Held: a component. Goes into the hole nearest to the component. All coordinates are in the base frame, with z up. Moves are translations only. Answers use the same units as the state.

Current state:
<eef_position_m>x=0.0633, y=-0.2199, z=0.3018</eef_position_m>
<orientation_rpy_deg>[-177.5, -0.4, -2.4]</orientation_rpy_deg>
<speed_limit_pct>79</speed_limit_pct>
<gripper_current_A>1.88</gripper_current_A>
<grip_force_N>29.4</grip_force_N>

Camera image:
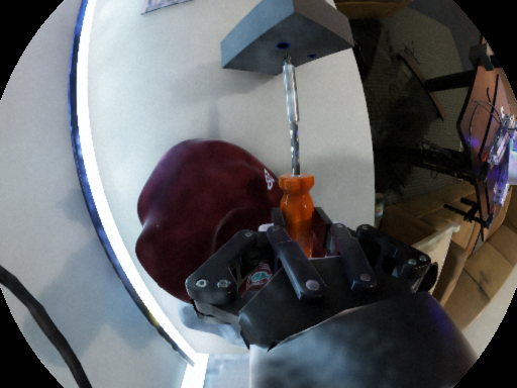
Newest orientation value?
[-177.5, -0.4, -2.4]
